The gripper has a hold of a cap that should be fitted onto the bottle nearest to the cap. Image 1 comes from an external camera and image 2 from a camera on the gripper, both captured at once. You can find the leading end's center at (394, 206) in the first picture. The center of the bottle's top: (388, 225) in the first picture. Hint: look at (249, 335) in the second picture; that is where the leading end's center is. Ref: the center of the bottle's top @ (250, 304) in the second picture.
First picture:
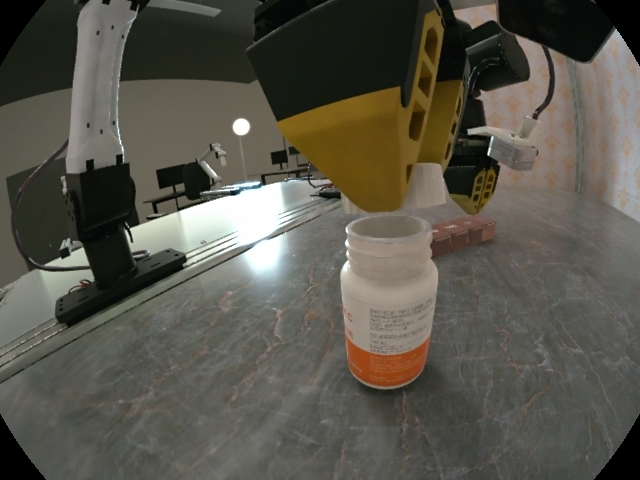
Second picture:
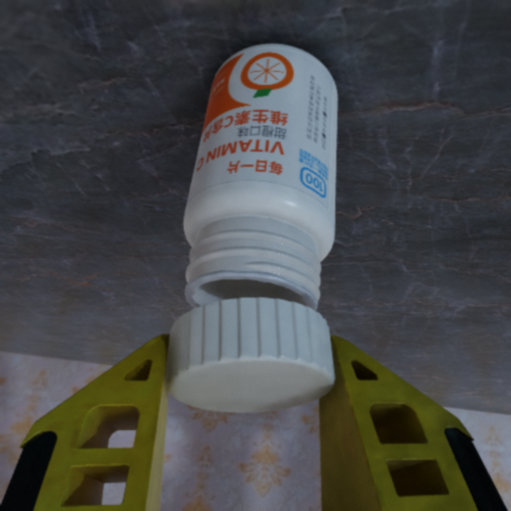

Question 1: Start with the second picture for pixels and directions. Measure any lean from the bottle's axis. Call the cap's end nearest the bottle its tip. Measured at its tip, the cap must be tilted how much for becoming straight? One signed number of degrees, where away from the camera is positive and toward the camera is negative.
-7°
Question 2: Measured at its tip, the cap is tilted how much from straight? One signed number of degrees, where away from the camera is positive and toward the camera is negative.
+7°
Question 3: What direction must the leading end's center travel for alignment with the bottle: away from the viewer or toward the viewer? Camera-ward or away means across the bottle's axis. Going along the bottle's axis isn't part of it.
Toward
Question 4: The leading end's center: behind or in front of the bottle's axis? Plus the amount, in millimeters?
3 mm behind
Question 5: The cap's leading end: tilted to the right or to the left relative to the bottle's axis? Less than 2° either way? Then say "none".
Left
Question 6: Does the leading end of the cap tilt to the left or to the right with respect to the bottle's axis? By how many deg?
7° left
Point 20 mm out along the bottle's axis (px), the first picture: (385, 176)
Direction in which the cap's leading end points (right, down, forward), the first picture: [0.14, 0.98, 0.16]
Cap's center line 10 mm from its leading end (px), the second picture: (250, 371)
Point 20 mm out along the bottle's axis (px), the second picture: (241, 379)
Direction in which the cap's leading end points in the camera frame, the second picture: [-0.03, -0.83, 0.56]
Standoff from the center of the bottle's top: 8 mm
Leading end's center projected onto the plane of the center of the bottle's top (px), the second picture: (252, 308)
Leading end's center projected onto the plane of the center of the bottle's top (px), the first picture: (395, 225)
